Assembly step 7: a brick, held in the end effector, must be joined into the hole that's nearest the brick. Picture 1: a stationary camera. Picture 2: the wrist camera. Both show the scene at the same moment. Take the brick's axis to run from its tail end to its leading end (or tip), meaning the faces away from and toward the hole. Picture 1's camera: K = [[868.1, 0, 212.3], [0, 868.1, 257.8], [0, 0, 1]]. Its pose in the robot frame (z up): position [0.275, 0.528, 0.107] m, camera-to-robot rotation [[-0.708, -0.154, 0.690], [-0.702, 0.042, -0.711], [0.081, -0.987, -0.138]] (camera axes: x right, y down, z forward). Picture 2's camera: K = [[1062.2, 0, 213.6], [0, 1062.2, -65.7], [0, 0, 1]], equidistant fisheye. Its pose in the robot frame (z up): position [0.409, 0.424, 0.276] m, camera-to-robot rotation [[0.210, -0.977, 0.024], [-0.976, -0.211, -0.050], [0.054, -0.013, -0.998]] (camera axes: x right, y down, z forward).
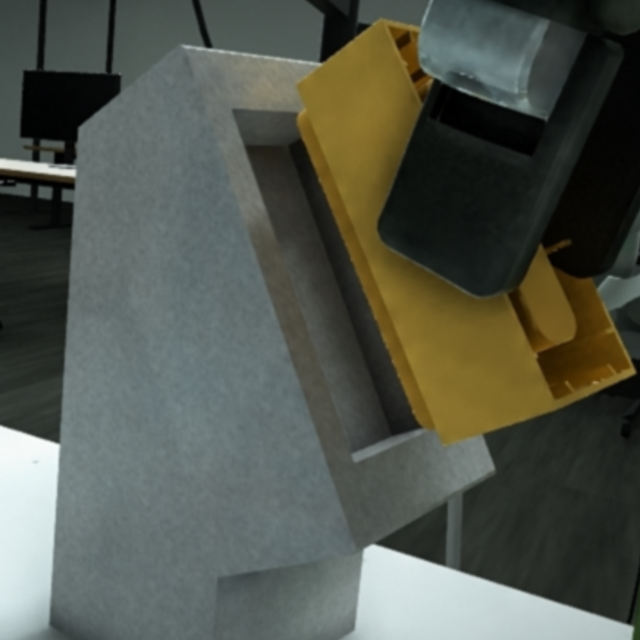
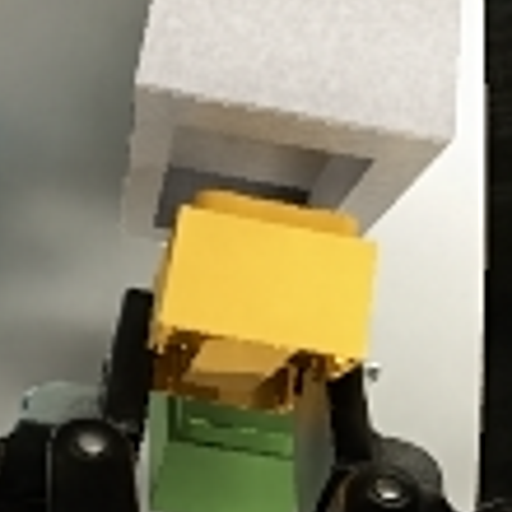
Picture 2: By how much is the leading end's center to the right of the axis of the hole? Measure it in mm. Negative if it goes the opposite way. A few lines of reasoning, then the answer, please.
Leading end at (250, 252), hole at (248, 198)
Gap along the axis ≈ 9.6 mm
Pushed straight in, it lands at (257, 203)
Its miss has a component of 9.8 px to the right
Scale that way ≈ 5.39 px/mm
Offset = 9.8 / 5.39 = 1.8 mm
Answer: 1.8
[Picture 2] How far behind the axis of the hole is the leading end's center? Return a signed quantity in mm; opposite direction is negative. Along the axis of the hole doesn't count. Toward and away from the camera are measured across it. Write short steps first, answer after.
Picture 2: leading end at (250, 252), hole at (248, 198)
Picture 1: leading end at (396, 260), hole at (345, 269)
Let g be the gap along the axis, d the offset away from picture 2's camera, and s the offset to the right in picture 2
s ≈ 1.8 mm
In picture 2 it looks 9.8 mm out along the axis: 0.96 g + 0.3 d = 9.8
In picture 1 it looks 2.3 mm across the axis (down is positive): 1.0 d + 0.06 s = 2.3
Solving: g = 9.5 mm, d = 2.2 mm
Answer: 2.2
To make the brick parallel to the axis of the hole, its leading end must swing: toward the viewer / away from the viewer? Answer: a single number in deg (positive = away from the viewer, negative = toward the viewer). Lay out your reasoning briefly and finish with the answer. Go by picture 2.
If it were straight, the brick would be seen about 76° from end-on
It's seen about 72° from end-on
Its tail end leans 76 - 72 = 4° toward the viewer, so its leading end points away from the viewer
Answer: -4
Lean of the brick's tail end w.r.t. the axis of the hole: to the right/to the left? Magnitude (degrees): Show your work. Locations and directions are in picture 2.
Leading end at (250, 252)
20 mm back along its center line: (233, 356)
If it were straight, that would be at (234, 357)
The difference has a component of 0.6 px to the left
At about 5.64 px/mm, that's 0.6 / 5.64 = 0.1 mm
Its tail end leans asin(0.1 / 20) = 0° that way
Answer: 0°
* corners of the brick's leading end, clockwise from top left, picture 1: (290, 112), (377, 119), (499, 404), (420, 435)
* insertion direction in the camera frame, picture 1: [-0.66, 0.35, 0.67]
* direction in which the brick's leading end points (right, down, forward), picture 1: [-0.63, 0.40, 0.66]
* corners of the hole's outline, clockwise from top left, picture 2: (175, 123), (376, 159), (302, 252), (153, 226)
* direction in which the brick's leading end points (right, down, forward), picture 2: [0.16, -0.81, 0.56]
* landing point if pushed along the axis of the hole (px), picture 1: (355, 278)
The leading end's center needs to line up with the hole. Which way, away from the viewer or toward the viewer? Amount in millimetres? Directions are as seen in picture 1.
toward, 1.7 mm
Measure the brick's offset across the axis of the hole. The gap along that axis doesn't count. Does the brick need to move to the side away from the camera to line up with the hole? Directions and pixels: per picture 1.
No
